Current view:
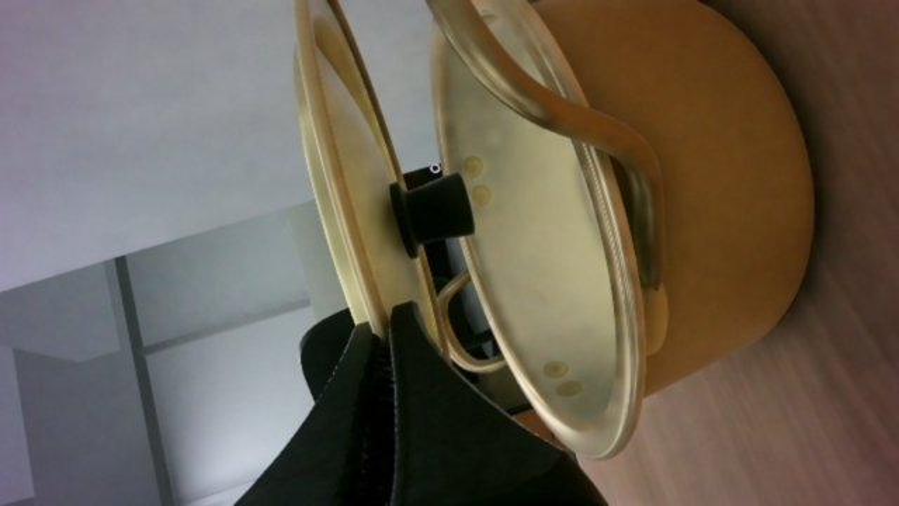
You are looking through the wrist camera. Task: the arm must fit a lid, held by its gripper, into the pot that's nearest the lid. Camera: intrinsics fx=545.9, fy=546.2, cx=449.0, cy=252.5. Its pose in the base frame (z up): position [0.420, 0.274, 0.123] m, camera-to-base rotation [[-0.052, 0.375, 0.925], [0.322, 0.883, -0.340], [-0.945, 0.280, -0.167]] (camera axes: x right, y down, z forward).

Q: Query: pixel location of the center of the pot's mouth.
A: (500, 226)
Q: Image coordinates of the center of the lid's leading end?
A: (470, 200)
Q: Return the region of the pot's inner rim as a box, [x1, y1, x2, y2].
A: [434, 1, 613, 436]
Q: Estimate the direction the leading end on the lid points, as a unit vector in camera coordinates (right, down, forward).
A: [0.96, -0.27, -0.03]
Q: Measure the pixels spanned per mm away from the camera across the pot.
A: 0.8
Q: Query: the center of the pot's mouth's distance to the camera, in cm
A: 19.7 cm
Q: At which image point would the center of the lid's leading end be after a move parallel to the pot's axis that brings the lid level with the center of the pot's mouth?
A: (492, 194)
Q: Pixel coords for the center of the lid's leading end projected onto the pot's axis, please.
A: (479, 232)
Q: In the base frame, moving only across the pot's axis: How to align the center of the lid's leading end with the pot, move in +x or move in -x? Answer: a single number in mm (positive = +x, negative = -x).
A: 5.7
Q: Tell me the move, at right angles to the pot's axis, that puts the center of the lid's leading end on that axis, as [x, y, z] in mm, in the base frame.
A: [5.7, 10.3, 0.0]
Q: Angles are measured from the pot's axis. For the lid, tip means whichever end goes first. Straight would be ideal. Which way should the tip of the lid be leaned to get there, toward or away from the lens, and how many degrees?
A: Away from the lens, 11°
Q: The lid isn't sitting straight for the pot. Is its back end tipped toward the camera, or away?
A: Away
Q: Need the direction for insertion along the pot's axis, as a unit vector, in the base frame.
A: [0.00, 0.00, -1.00]
